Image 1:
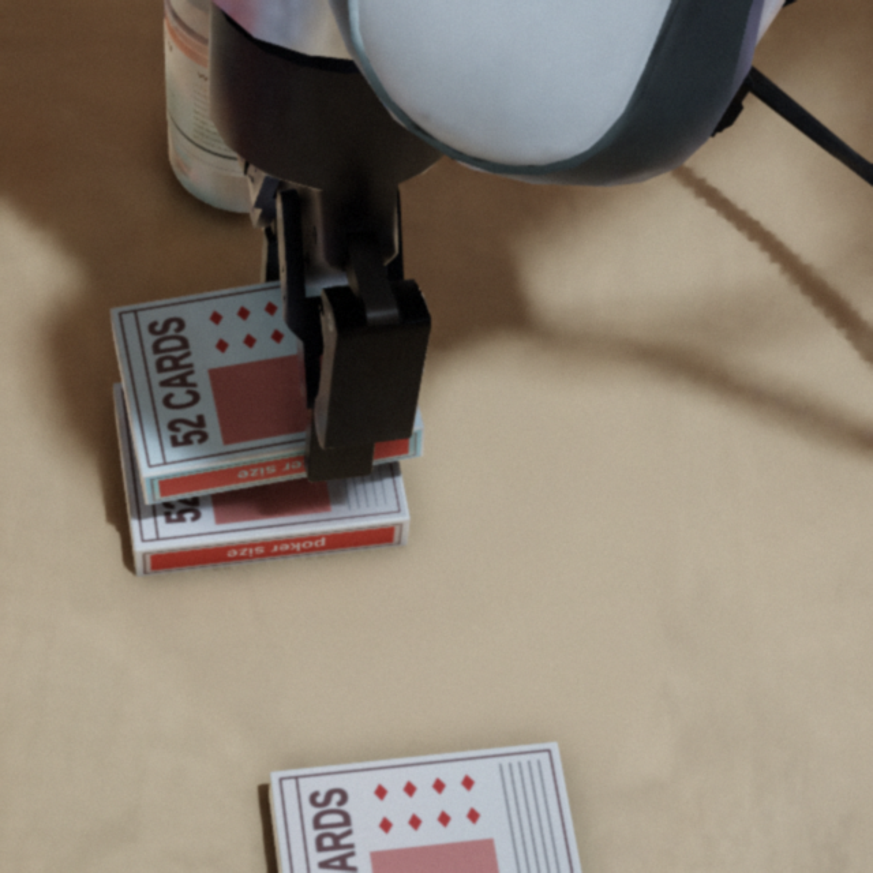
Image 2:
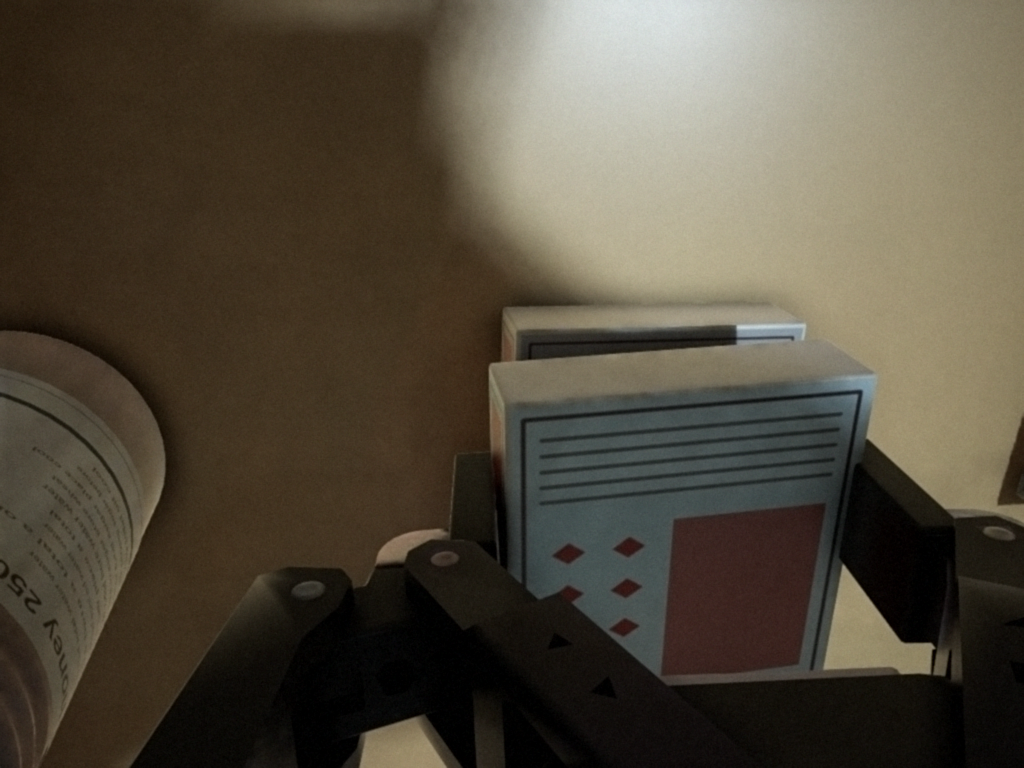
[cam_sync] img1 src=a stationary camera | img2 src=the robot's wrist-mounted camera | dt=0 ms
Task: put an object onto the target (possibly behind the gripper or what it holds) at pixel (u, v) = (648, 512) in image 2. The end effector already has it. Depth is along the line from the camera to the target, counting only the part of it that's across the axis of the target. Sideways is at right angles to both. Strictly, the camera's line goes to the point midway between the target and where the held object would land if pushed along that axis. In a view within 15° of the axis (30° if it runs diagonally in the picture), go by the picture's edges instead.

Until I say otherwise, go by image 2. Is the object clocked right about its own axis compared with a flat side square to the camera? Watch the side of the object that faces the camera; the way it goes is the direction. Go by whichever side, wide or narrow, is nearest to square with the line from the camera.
yes
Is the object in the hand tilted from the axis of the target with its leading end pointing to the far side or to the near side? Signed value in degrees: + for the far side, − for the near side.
-2
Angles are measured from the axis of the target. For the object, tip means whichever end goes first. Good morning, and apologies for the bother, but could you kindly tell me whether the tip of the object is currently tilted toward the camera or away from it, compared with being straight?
Toward
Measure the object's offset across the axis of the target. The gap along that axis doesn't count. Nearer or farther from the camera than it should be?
nearer
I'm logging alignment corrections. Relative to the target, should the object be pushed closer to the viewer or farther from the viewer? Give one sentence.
It should be pushed farther from the viewer.
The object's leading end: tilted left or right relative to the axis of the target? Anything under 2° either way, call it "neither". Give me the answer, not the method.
neither
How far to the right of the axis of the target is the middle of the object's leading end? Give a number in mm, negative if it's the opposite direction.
-4.4
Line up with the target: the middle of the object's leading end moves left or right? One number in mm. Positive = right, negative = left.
4.4
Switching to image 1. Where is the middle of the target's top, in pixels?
[259, 449]
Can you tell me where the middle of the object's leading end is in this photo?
[266, 397]
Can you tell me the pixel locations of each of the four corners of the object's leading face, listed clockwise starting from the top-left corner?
[113, 338], [381, 293], [423, 457], [145, 506]
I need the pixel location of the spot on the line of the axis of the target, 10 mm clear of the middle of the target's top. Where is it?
[260, 433]
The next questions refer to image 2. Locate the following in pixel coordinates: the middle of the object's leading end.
[648, 551]
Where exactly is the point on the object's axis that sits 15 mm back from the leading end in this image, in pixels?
[673, 597]
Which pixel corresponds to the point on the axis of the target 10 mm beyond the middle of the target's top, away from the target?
[662, 534]
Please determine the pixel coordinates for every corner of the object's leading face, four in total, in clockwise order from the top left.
[488, 362], [826, 336], [771, 695], [496, 734]
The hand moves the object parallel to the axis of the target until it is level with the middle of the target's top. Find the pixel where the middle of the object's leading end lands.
[619, 502]
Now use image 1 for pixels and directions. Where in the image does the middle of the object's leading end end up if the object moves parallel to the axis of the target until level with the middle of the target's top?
[266, 430]
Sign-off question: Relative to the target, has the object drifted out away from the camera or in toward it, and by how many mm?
Out away from the camera, 7.4 mm
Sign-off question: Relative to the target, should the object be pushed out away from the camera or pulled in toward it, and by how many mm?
In toward the camera, 7.4 mm
